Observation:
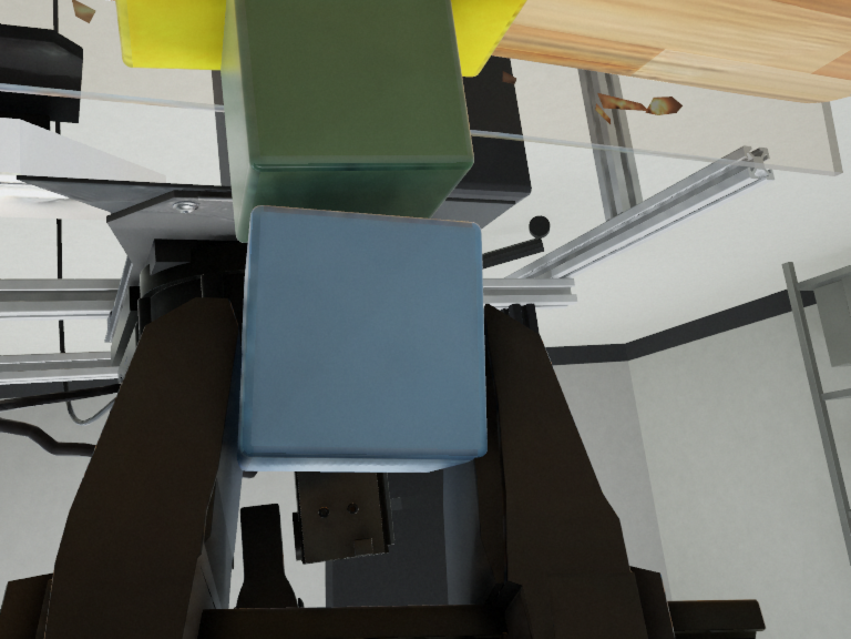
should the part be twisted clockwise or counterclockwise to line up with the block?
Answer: clockwise

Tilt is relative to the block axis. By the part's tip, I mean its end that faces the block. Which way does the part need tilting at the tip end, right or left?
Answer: Left

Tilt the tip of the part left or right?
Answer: Left

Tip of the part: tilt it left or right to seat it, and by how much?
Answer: Left by 7°

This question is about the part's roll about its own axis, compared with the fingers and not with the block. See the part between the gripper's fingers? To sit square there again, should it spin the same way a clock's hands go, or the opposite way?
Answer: It should spin the opposite way to a clock's hands, by 6°.

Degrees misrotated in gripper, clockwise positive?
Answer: +6°
